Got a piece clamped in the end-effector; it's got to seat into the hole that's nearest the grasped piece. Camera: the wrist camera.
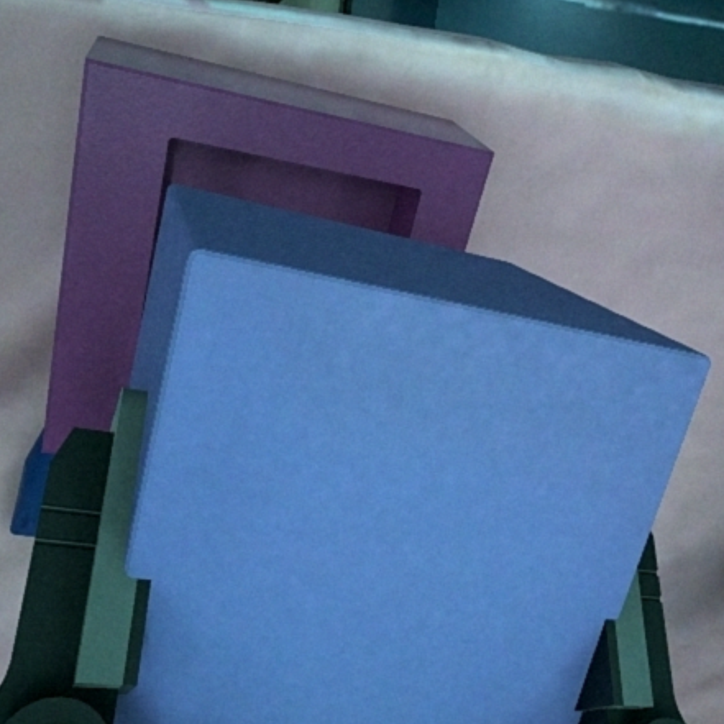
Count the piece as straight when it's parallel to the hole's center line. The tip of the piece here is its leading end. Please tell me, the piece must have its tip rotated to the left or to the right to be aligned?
To the right.
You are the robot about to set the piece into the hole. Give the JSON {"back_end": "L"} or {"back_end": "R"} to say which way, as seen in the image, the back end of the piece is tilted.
{"back_end": "R"}
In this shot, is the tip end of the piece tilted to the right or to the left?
It's tilted to the left.
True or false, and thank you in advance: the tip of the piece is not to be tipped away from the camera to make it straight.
True
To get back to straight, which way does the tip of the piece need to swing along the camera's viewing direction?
Toward the camera
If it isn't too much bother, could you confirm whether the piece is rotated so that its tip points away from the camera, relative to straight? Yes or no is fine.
Yes
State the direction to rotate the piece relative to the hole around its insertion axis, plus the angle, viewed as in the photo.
counterclockwise, 2.5°
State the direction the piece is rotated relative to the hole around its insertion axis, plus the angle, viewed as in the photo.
clockwise, 2.5°
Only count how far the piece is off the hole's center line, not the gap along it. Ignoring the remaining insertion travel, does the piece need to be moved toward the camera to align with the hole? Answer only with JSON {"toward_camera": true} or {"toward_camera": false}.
{"toward_camera": false}
